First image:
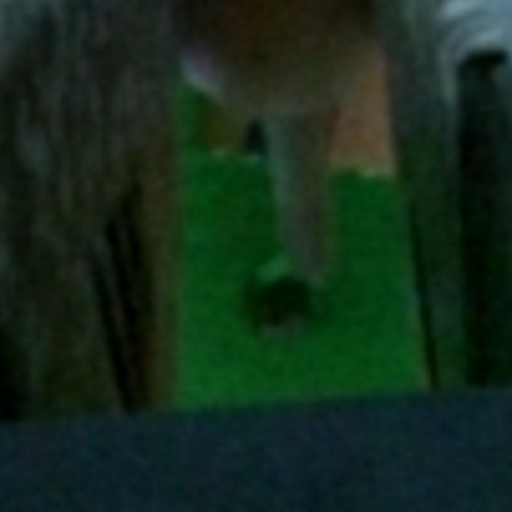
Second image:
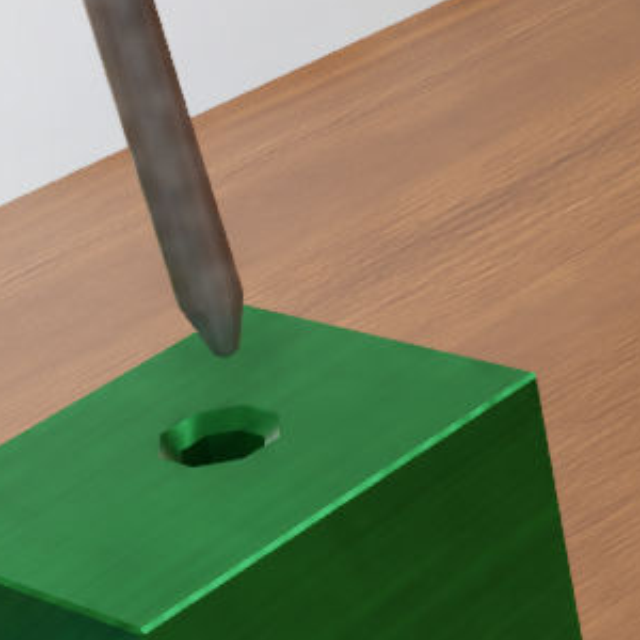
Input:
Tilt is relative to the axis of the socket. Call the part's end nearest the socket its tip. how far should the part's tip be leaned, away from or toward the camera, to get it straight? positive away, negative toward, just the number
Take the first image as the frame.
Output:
+6°
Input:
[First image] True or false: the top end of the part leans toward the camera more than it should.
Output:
False
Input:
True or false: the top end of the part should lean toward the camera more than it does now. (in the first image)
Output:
True
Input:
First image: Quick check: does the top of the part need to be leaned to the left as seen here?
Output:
Yes.
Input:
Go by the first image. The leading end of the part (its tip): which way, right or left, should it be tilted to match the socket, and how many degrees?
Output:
Right, 2°
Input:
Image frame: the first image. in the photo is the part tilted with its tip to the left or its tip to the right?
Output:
left
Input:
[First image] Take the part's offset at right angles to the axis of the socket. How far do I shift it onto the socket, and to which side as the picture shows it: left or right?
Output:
2.9 mm to the left
